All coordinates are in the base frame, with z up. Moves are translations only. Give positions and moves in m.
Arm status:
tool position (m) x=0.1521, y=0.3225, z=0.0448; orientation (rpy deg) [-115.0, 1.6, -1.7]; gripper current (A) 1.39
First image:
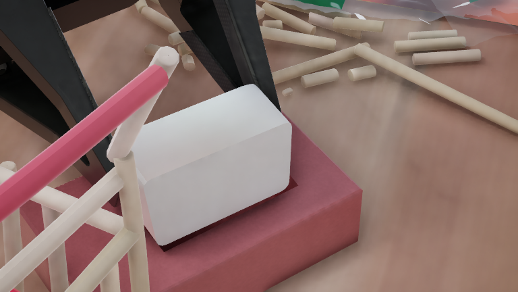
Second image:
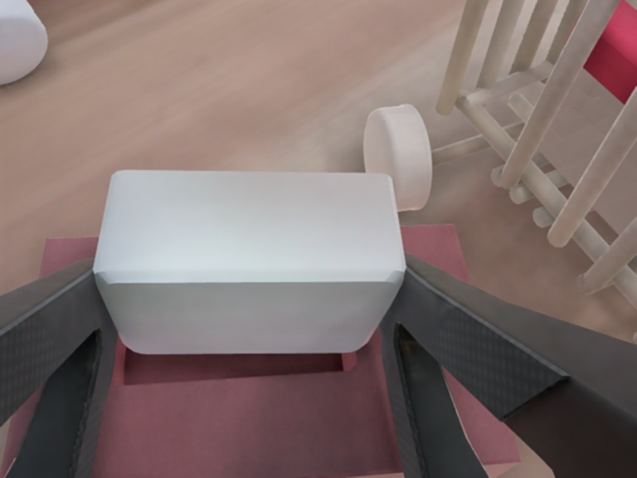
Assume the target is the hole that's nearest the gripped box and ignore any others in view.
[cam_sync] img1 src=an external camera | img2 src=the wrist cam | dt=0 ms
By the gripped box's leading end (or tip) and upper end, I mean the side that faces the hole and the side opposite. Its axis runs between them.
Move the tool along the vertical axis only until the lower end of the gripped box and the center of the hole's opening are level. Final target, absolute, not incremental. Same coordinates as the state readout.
x=0.1521, y=0.3225, z=0.0412
